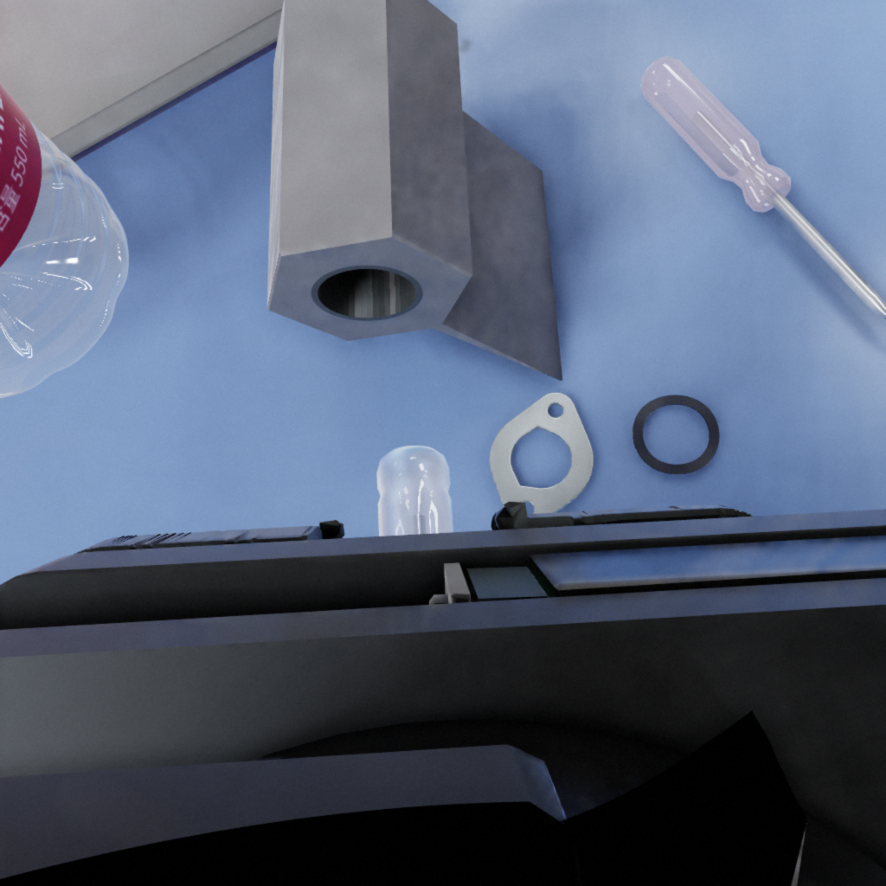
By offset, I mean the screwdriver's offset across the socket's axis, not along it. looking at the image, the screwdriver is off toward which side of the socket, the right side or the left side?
the right side
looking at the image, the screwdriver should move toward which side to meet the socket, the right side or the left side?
the left side
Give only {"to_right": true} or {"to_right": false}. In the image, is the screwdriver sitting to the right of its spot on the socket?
{"to_right": true}
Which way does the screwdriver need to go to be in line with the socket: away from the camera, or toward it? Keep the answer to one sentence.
It needs to go toward the camera.
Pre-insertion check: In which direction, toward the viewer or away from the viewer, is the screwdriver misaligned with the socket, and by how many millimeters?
Away from the viewer, 6.9 mm
